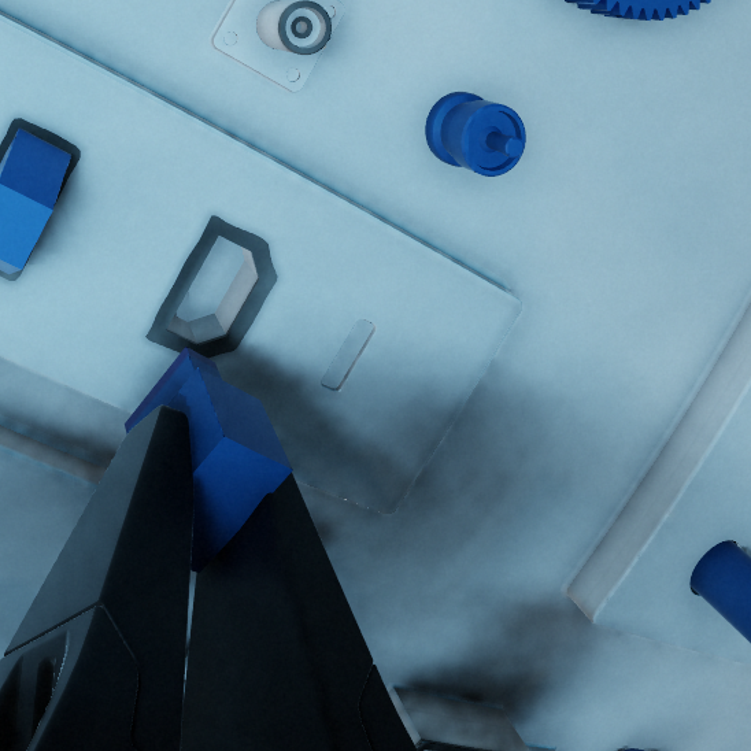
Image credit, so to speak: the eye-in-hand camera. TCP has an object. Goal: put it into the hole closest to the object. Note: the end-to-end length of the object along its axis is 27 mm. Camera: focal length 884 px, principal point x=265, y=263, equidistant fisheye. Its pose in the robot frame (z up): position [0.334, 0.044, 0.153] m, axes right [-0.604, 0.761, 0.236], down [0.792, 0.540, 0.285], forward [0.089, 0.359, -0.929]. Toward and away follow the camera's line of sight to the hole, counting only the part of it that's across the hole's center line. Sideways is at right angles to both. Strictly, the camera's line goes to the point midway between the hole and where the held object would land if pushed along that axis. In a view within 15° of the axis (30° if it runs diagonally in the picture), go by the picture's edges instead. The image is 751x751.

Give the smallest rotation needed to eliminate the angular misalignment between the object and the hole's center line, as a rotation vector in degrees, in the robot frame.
[7, -6, 0]

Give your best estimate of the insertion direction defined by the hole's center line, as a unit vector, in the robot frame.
[0.00, 0.00, -1.00]

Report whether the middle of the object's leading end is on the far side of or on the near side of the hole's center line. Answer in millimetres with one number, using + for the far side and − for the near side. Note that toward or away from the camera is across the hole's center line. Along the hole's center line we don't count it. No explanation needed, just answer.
6.9

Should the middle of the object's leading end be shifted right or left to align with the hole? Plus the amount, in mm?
right, 13.0 mm

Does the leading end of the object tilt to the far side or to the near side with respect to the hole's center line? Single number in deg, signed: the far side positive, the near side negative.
-9

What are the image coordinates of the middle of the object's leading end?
x=174, y=396

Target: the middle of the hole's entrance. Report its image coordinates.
x=217, y=296

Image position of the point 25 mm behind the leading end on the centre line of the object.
x=208, y=501

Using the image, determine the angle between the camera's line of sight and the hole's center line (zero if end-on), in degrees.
22 degrees

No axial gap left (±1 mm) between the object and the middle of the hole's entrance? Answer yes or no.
no

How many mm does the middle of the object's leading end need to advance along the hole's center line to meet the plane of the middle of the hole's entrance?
14.0 mm

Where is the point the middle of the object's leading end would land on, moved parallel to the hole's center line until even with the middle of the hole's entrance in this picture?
x=162, y=361

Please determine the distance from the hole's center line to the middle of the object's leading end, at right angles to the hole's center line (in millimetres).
14.7 mm
